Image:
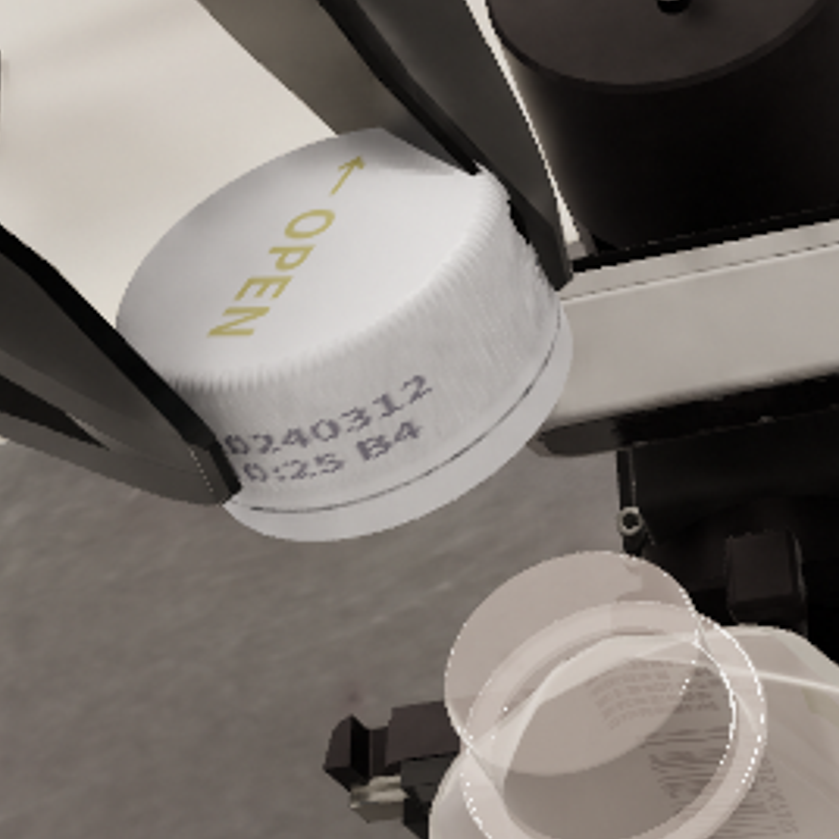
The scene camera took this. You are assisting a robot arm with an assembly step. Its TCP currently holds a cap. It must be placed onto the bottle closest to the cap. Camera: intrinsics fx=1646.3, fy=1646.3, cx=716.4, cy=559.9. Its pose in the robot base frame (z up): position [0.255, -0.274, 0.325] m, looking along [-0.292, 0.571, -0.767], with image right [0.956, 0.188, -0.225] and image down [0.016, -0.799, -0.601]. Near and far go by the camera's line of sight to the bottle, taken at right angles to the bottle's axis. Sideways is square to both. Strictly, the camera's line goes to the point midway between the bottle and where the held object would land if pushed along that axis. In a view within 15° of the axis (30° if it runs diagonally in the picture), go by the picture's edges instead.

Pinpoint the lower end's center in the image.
[390, 399]
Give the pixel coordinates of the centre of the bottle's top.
[569, 657]
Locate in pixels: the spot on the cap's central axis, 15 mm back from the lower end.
[302, 244]
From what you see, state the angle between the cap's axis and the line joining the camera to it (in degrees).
56 degrees
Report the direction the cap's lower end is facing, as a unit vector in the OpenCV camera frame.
[0.28, 0.66, 0.69]
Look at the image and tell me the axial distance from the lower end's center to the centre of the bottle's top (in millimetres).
34 mm
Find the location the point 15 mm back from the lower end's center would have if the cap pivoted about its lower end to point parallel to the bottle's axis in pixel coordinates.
[310, 254]
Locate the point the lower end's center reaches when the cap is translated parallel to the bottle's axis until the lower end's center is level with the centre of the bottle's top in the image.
[527, 645]
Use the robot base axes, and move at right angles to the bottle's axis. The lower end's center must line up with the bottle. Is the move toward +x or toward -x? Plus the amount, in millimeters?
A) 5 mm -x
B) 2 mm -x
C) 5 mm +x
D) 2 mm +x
C
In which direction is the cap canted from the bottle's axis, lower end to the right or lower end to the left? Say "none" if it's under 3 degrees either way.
none
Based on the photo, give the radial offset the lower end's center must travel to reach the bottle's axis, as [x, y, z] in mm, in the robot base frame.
[4.5, -1.1, 0.0]
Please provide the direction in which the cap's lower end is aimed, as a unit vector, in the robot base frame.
[0.08, -0.08, -0.99]
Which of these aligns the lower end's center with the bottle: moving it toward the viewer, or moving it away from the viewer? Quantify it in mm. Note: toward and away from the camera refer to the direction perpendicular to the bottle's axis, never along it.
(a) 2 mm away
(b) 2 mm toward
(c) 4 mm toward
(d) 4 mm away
c
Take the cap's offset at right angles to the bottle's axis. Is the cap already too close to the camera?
No
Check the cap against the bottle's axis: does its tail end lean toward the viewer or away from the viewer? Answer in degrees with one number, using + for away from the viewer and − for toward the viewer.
6
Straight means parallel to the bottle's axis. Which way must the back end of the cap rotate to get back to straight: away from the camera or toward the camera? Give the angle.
Toward the camera, 6°
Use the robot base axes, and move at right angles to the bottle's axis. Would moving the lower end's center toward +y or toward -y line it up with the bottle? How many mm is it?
-y, 1 mm
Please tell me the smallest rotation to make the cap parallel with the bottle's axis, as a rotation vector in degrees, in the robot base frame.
[5, 4, 0]
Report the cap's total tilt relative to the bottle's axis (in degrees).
6 degrees
